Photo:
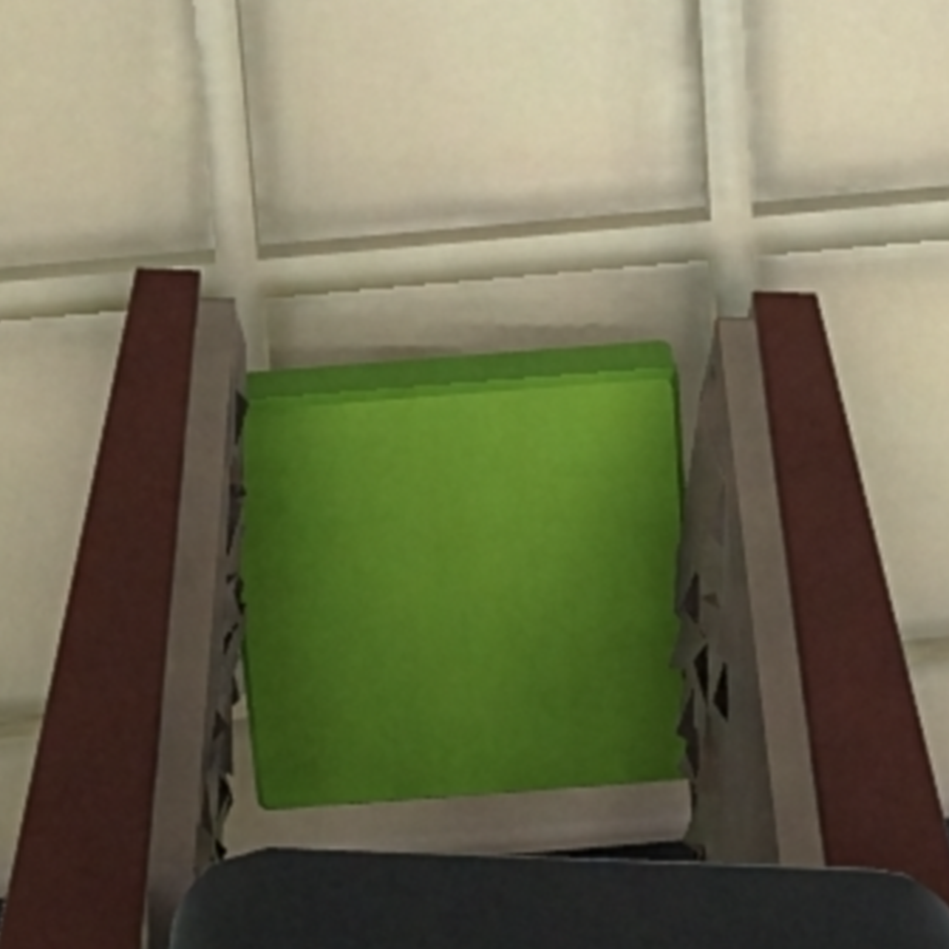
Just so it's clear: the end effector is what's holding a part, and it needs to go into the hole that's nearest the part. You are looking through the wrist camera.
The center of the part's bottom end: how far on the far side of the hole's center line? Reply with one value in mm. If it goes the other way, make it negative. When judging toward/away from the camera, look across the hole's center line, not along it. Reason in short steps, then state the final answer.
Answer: Leading end at (461, 562), hole at (500, 490)
Gap along the axis ≈ 3.2 mm
Pushed straight in, it lands at (460, 543)
Its miss has a component of 49.8 px to the far side
Scale that way ≈ 15.96 px/mm
Offset = 49.8 / 15.96 = 3.1 mm
So: 3.1

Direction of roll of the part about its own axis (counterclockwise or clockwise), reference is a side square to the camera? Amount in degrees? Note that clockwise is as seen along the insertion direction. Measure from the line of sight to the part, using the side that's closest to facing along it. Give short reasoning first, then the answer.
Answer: Across its leading end, its midline runs from (239, 579) to (683, 546)
Square to the camera, that would run from (239, 574) to (683, 550)
So it's rolled about 1° counterclockwise
So: Counterclockwise, 1°

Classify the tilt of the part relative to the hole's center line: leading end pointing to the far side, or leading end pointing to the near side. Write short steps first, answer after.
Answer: Leading end at (461, 562)
10 mm back along its center line: (465, 643)
If it were straight, that would be at (464, 627)
The difference has a component of 16.6 px to the far side
At about 17.01 px/mm, that's 16.6 / 17.01 = 1.0 mm
Its back end leans asin(1.0 / 10) = 6° that way, so its leading end points to the near side
So: Near side

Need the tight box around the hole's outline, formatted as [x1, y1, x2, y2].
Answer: [257, 258, 737, 715]

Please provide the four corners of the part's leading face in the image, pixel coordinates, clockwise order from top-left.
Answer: (217, 374), (671, 339), (695, 744), (260, 776)

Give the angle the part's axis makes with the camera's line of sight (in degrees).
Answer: 26°

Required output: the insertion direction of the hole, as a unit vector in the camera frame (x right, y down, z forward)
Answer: [0.01, -0.20, 0.98]

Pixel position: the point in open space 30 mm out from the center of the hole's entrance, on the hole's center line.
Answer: (520, 692)
